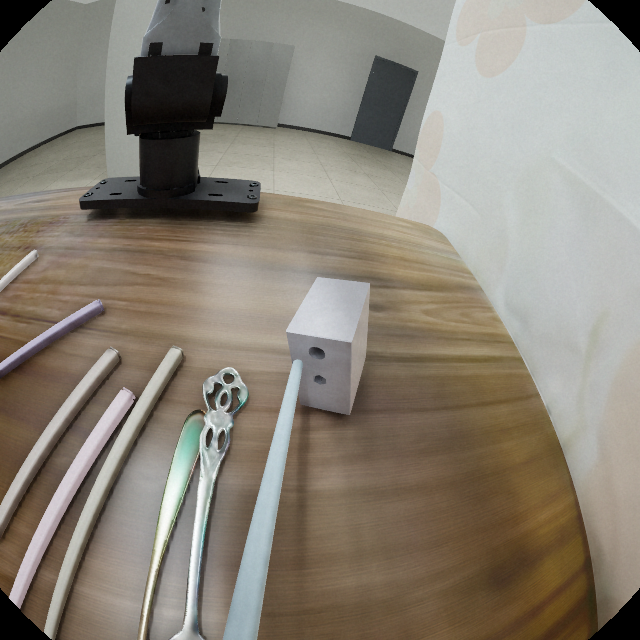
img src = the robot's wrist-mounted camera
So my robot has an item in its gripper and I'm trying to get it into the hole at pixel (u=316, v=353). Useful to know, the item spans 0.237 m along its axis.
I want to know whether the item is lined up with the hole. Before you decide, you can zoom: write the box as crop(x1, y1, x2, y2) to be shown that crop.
crop(260, 320, 360, 420)
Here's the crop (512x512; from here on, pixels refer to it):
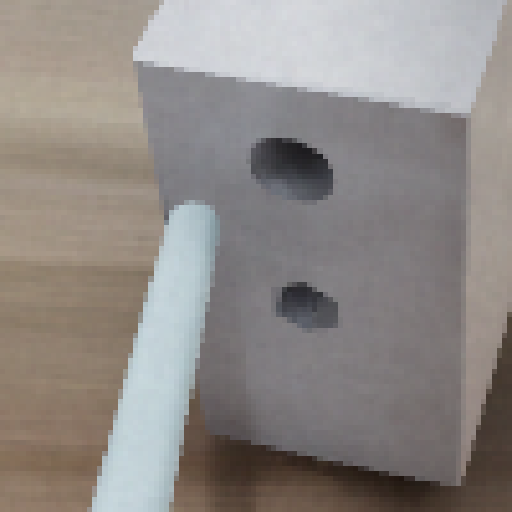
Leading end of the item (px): [195, 218]
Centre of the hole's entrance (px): [290, 170]
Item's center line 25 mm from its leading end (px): [150, 423]
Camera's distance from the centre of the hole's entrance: 11.8 cm
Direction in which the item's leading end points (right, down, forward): [0.06, -0.42, 0.91]
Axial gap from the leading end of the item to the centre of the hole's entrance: 4.6 mm
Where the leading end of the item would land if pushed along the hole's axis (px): [215, 177]
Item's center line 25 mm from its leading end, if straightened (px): [74, 472]
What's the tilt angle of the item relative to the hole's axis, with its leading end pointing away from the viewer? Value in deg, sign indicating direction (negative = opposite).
19
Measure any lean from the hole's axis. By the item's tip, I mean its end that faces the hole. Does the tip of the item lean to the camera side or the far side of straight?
It leans to the far side, by 19°.
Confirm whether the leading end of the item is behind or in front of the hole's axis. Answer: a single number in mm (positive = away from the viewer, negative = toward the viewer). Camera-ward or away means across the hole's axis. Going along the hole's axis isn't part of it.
4.9
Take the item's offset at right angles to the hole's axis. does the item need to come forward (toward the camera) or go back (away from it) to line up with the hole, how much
forward, 4.9 mm
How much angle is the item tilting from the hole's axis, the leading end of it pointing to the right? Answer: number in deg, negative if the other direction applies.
-8
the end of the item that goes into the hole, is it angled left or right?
left
